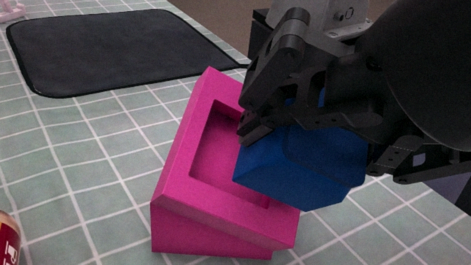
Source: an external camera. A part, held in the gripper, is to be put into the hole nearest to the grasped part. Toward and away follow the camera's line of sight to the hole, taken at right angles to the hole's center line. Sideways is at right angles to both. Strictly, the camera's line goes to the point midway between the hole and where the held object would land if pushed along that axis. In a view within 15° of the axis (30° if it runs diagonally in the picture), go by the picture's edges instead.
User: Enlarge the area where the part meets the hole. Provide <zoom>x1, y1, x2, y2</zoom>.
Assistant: <zoom>80, 35, 310, 265</zoom>
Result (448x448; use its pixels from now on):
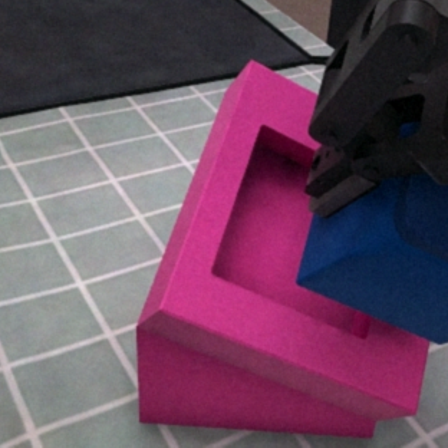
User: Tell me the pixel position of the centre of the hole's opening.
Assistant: (312, 229)
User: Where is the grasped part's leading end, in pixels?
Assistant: (386, 238)
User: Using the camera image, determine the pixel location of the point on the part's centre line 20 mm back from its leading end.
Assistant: (417, 222)
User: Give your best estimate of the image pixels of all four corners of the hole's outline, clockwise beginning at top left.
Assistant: (261, 123), (399, 192), (366, 340), (209, 273)
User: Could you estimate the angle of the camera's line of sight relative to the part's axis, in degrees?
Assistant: 37
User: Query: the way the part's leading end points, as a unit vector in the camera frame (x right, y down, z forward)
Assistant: [-0.45, 0.33, 0.83]
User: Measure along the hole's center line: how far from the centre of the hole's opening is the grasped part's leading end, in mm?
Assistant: 18 mm
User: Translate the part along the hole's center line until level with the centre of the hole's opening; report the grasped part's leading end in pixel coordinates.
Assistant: (361, 252)
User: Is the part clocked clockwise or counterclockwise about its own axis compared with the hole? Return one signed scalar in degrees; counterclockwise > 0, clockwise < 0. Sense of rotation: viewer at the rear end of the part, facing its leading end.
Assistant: 1
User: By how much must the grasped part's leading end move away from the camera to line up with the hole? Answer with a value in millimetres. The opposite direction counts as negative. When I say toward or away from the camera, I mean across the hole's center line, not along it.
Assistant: -14
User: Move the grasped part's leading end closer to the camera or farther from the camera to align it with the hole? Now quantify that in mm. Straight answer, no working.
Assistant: 14 mm closer
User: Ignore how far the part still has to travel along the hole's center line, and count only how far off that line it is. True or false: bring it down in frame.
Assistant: False
